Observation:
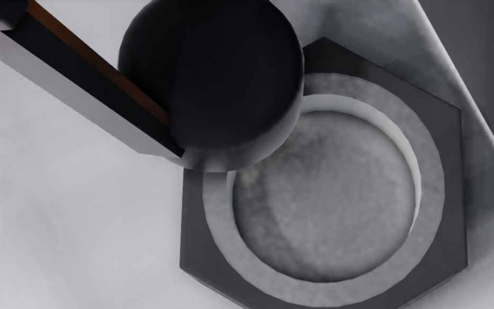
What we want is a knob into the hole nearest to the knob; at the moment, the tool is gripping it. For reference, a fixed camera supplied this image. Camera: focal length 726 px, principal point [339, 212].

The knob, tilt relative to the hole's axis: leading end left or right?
left
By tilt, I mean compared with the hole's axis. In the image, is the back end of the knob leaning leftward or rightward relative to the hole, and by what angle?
Rightward, 4°
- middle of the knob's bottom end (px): [217, 94]
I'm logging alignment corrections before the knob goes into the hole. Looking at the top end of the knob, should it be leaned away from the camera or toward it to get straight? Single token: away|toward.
toward
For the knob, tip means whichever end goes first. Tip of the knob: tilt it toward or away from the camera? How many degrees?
Away, 4°
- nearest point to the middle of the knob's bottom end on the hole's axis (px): [323, 181]
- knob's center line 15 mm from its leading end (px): [211, 65]
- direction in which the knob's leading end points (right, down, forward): [-0.08, 0.30, 0.95]
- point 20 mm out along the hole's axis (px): [323, 163]
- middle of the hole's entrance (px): [324, 185]
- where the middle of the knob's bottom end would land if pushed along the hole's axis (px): [219, 100]
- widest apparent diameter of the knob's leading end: 173 px
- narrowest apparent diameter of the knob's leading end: 154 px
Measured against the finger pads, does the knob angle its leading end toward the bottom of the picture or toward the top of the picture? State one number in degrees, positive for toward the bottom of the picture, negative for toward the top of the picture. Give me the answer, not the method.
0
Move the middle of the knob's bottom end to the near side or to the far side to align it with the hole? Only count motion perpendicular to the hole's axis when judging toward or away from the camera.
near side
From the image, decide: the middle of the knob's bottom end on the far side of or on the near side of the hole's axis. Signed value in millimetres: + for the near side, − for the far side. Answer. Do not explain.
-28.9
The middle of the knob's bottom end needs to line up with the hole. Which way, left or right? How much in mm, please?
21.1 mm right
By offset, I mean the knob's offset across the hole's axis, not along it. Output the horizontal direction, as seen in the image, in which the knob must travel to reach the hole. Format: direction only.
right
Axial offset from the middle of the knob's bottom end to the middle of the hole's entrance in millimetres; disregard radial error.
Hard to tell when looking along the axis: roughly 0 to 15 mm. A side view would settle it.
